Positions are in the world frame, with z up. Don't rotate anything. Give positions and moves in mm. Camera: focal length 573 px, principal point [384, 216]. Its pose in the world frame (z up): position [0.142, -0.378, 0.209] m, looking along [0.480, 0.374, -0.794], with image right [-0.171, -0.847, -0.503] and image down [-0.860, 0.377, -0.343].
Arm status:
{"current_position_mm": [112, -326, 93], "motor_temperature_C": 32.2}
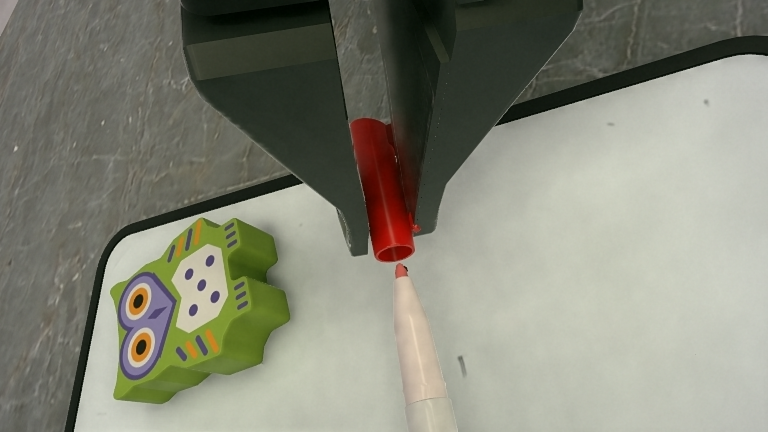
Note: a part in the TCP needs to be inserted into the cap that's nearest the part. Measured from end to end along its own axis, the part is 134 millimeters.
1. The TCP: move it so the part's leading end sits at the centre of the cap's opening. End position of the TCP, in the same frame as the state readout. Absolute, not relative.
[118, -323, 87]
